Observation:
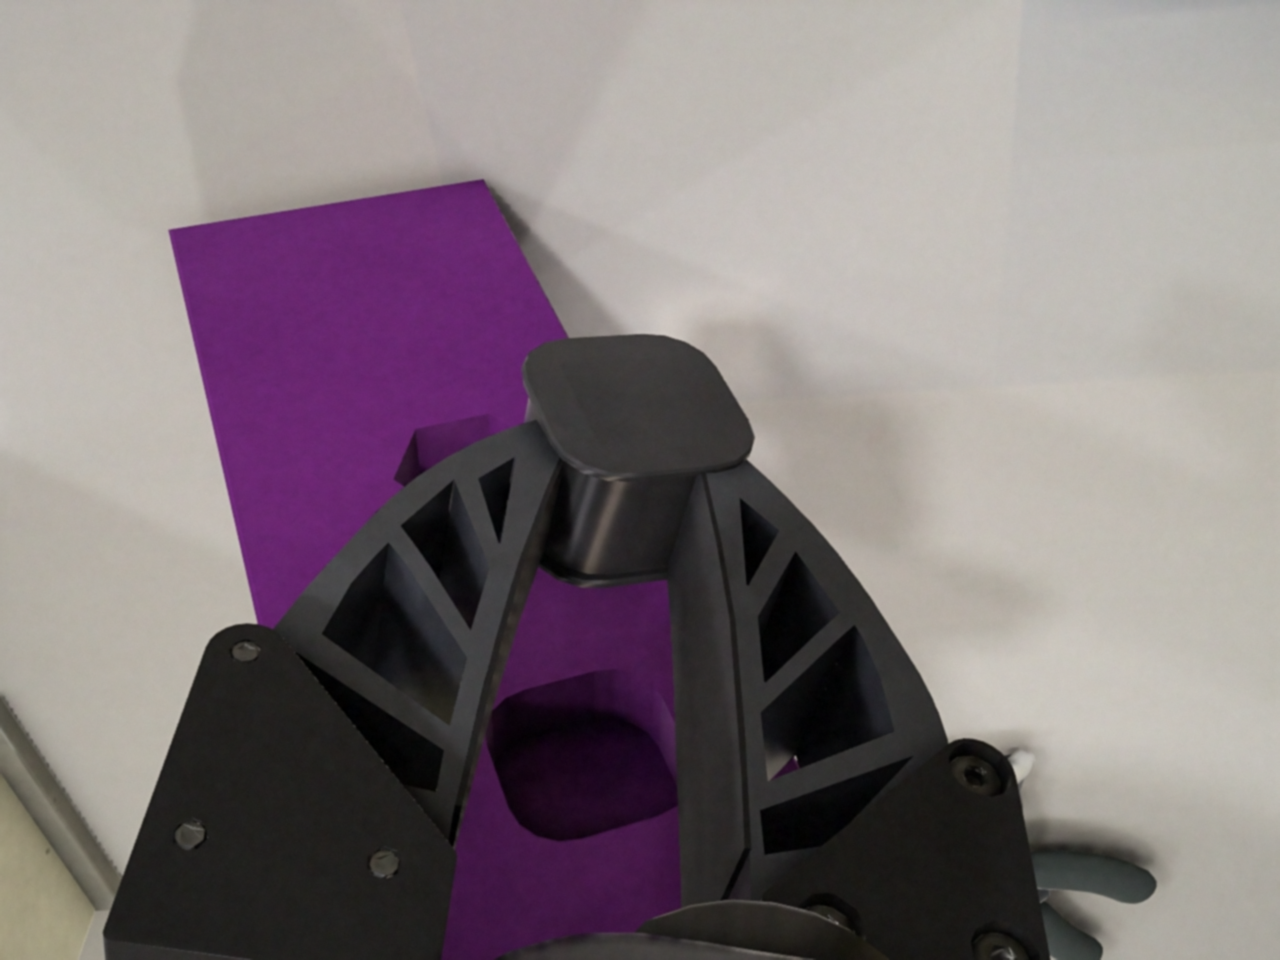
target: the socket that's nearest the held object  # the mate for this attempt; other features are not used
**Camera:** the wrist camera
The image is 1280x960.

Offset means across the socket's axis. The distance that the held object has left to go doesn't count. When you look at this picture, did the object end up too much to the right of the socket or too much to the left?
right

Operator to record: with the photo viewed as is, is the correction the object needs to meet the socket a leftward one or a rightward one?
Leftward

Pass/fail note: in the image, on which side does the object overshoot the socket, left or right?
Right

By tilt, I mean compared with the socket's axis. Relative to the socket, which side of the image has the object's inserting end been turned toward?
Left

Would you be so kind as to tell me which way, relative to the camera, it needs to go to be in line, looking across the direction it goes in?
Toward the camera
